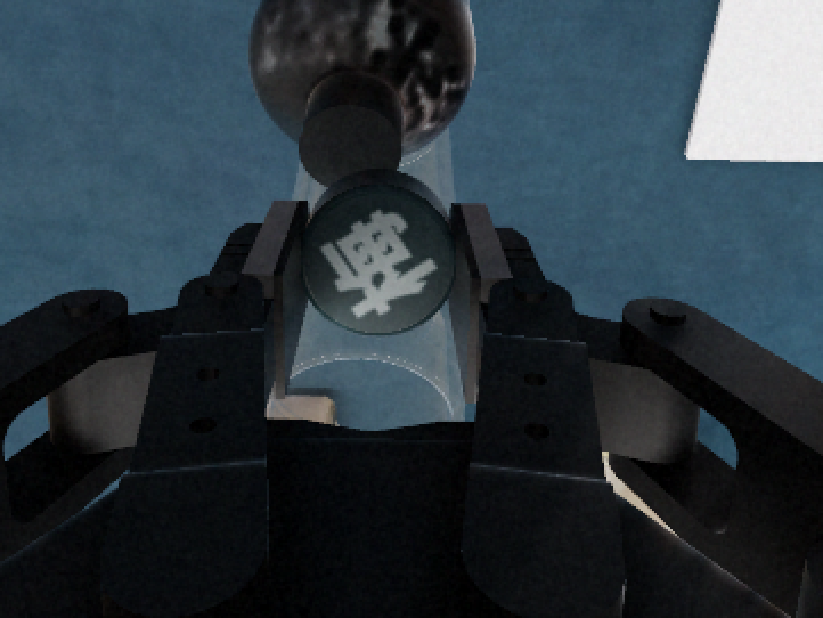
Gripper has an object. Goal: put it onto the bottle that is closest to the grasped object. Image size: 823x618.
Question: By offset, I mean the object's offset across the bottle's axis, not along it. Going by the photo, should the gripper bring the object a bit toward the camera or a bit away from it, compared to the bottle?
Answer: A bit toward the camera, 3 mm.
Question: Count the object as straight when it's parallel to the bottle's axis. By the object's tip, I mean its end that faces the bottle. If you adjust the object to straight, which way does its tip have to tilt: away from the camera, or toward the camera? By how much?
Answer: Toward the camera, 20.8 degrees
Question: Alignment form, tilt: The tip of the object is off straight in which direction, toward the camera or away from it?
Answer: The tip is off straight by 20.8° away from the camera.
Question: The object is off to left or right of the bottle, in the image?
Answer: Right
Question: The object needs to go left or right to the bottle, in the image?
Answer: Left
